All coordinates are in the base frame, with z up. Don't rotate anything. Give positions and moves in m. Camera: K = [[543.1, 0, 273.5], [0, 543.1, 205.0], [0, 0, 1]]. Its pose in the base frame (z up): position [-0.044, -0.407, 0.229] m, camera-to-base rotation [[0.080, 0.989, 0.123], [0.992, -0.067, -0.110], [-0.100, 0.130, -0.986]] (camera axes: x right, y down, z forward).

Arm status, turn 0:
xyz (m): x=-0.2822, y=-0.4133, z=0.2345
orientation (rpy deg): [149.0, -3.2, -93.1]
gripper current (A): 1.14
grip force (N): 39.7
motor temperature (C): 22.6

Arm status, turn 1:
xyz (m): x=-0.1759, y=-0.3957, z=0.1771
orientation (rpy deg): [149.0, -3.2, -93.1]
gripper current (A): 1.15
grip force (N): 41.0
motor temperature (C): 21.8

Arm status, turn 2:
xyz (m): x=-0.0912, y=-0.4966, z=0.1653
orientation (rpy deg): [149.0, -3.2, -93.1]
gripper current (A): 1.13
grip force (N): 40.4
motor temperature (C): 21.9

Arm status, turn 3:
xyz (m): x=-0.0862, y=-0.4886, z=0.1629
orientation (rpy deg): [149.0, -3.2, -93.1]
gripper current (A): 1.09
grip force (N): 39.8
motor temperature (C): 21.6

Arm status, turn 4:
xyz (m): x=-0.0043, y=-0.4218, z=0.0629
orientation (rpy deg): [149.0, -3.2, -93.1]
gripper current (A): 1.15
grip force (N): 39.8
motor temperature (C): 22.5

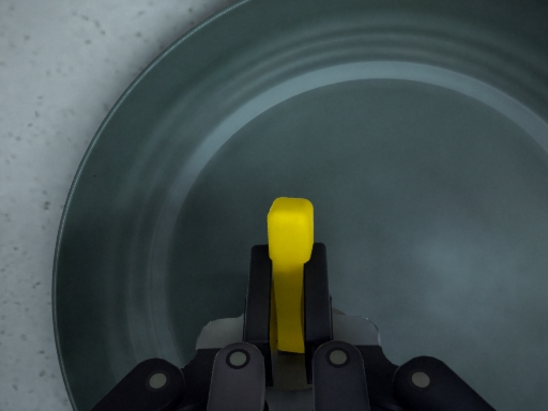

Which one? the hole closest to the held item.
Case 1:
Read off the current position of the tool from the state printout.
x=-0.0043, y=-0.4218, z=0.0629
